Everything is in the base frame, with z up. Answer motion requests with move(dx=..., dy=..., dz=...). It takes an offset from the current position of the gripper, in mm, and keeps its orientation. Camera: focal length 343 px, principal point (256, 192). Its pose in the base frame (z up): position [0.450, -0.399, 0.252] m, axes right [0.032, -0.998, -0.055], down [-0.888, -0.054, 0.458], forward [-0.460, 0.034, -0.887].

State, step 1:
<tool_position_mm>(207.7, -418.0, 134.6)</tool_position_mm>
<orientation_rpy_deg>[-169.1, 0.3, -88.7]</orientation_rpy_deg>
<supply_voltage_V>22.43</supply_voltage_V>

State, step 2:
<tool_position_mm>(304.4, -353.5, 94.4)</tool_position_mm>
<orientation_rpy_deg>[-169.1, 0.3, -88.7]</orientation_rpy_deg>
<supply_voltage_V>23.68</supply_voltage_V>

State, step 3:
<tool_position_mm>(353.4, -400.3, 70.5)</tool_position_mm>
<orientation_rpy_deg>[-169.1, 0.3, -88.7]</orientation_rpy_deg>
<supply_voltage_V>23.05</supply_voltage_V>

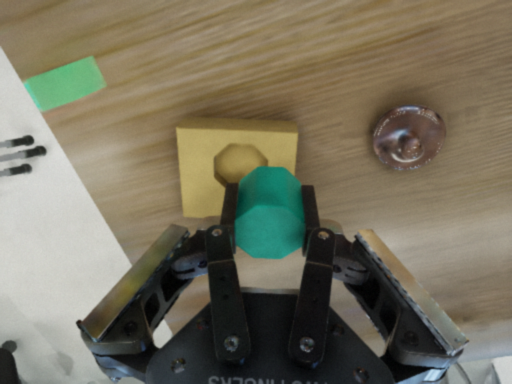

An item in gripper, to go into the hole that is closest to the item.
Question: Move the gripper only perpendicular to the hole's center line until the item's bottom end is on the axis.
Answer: move(dx=-0.2, dy=21.4, dz=0.0)

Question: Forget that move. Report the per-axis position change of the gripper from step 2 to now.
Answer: (49.0, -46.8, -23.9)

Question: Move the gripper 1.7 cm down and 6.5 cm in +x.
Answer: move(dx=65.0, dy=0.0, dz=-17.0)
